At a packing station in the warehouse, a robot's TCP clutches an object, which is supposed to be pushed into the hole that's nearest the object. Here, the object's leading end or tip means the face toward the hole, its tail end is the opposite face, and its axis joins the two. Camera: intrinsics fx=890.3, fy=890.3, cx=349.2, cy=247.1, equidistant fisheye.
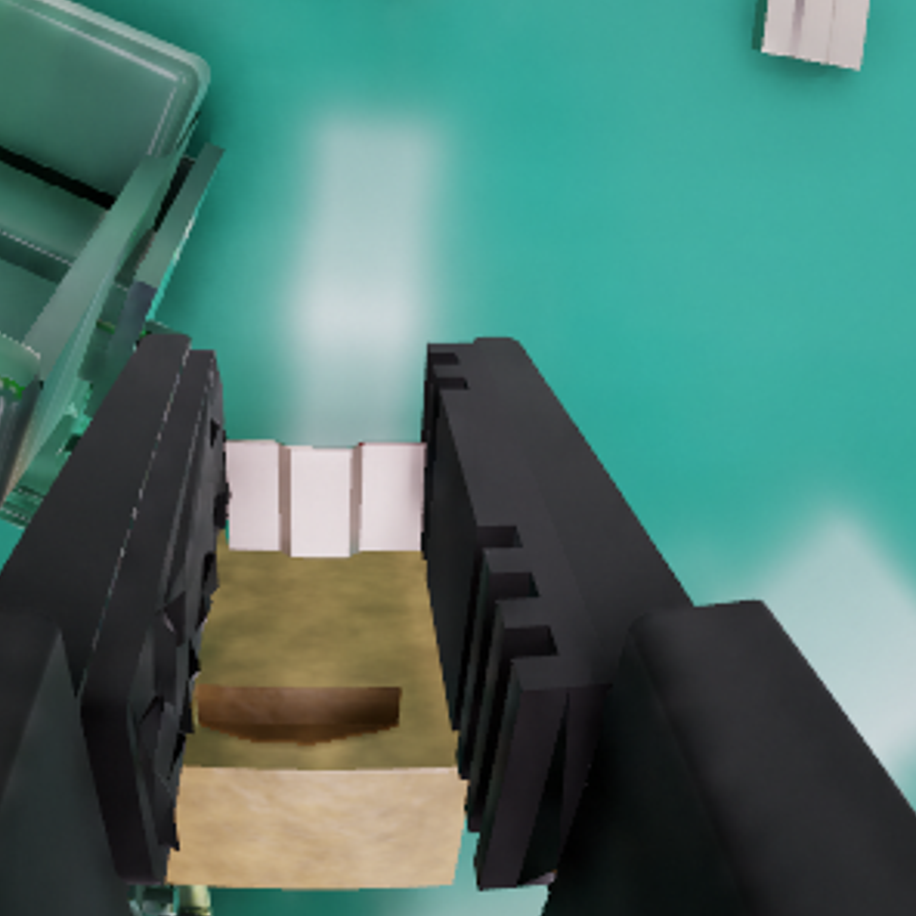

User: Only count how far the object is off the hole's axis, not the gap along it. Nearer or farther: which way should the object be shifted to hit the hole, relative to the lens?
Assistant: Farther
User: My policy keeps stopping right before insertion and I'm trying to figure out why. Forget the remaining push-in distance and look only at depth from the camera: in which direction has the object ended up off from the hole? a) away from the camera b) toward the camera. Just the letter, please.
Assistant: b
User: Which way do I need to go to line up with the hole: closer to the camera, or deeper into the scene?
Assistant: Deeper into the scene.
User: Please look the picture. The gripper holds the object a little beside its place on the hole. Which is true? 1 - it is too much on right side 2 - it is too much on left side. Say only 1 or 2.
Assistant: 1
